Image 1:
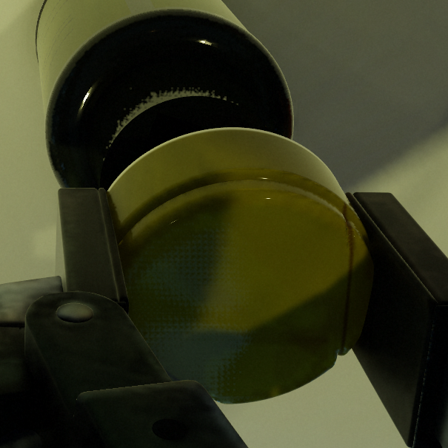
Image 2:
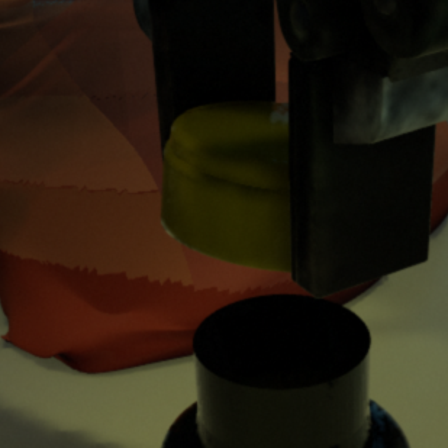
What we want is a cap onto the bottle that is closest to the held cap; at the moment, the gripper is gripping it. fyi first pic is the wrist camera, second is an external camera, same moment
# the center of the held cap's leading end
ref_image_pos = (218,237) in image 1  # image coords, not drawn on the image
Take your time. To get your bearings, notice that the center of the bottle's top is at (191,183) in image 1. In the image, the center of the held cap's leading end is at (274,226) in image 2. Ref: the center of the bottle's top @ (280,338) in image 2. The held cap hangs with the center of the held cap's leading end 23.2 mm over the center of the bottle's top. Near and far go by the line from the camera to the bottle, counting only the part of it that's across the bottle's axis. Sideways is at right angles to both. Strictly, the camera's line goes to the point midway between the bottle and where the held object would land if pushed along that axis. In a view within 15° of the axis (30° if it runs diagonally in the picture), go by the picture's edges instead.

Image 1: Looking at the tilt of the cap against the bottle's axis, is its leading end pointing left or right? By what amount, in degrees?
Right, 4°
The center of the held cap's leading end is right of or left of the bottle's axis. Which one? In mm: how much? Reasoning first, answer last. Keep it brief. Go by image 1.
Leading end at (218,237), bottle at (191,183)
Gap along the axis ≈ 23.2 mm
Pushed straight on, it lands at (194,180)
Its miss has a component of 3.1 px right
Scale that way ≈ 5.72 px/mm
Offset = 3.1 / 5.72 = 0.5 mm
Answer: Right, 0.5 mm
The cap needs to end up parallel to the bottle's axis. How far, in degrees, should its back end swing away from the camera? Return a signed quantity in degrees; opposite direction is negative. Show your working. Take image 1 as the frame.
Leading end at (218,237)
10 mm back along its center line: (230,277)
If it were straight, that would be at (231,266)
The difference has a component of 10.7 px away from the camera
At about 6.05 px/mm, that's 10.7 / 6.05 = 1.8 mm
Its back end leans asin(1.8 / 10) = 10° that way, so its leading end points towards the camera
Answer: -10
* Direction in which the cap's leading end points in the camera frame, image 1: [-0.01, -0.49, 0.87]
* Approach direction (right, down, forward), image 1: [0.00, -0.32, 0.95]
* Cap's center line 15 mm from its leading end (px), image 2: (286,142)
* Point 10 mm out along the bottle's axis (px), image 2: (279,292)
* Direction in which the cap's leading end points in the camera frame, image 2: [-0.06, 0.88, 0.46]
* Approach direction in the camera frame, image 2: [0.11, 0.84, 0.53]
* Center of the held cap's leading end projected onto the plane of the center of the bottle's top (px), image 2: (277,338)
